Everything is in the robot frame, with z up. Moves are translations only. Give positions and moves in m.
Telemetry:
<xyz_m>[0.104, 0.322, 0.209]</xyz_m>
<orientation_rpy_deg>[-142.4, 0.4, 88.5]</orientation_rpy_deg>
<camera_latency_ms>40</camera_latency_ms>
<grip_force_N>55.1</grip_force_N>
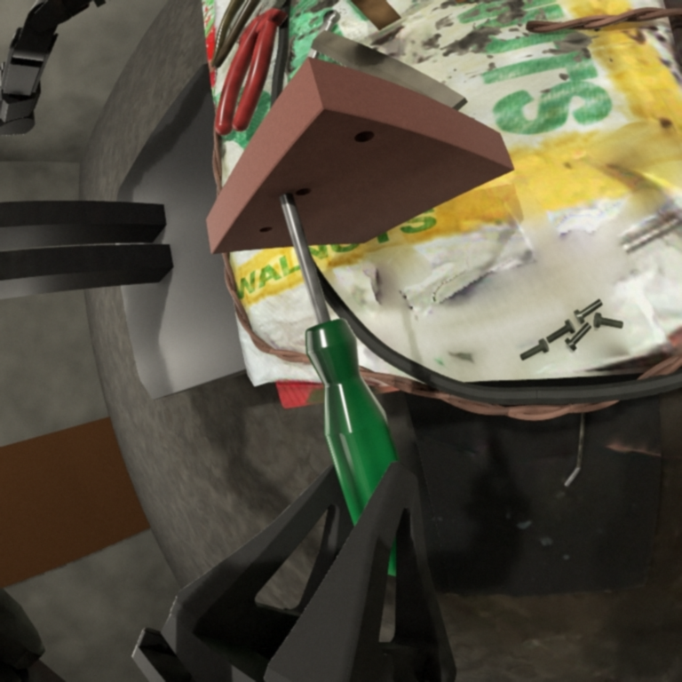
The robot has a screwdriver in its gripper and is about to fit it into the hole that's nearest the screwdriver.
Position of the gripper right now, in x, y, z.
[0.104, 0.322, 0.209]
